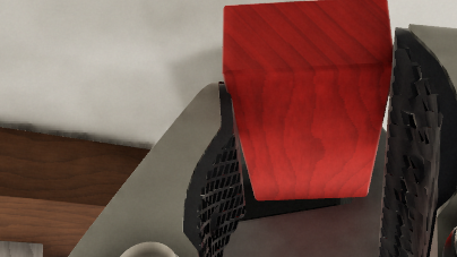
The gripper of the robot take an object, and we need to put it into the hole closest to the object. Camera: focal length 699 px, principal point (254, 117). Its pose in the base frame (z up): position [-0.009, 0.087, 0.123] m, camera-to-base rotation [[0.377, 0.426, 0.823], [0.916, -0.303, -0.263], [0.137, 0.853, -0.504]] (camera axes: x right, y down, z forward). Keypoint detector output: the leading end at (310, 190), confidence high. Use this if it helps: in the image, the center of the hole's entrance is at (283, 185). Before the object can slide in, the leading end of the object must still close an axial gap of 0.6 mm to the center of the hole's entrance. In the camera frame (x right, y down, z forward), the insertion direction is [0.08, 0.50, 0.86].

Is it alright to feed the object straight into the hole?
No. Roll the object 8° counterclockwise, as seen from its rear end. Move the object 0.7 cm left and 0.2 cm farther from the camera. Then slide it straight in.
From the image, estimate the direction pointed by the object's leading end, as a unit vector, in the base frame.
[0.95, -0.30, -0.03]
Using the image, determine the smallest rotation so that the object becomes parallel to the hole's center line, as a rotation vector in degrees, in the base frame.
[0, -2, 0]
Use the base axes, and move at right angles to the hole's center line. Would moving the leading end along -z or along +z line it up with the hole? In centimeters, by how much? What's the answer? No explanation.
-z, 0.3 cm
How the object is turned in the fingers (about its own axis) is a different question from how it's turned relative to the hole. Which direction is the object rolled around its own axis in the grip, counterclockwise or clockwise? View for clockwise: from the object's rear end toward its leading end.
counterclockwise
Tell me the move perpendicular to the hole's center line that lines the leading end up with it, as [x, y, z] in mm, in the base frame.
[-2.0, -6.3, -2.8]
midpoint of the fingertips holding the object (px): (310, 99)
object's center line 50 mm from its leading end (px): (307, 88)
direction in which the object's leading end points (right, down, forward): [0.08, 0.47, 0.88]
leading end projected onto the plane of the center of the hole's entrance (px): (310, 191)
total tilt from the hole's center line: 2°
